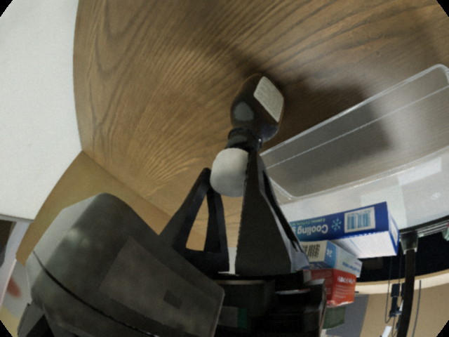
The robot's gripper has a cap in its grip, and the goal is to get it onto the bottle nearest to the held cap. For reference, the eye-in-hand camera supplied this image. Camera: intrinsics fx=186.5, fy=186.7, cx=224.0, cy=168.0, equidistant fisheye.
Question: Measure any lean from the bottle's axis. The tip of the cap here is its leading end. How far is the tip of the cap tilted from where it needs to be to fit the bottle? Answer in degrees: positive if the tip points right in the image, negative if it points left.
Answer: -10°
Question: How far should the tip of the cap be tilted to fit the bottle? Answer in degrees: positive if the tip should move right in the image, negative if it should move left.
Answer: +10°
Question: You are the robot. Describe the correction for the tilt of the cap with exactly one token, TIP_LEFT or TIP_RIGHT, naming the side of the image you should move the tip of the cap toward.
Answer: TIP_RIGHT
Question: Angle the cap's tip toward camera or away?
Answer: toward
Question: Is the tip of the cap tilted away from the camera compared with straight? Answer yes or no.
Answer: yes
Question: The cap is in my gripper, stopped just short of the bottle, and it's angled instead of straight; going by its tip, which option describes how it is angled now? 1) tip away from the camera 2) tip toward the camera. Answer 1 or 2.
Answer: 1
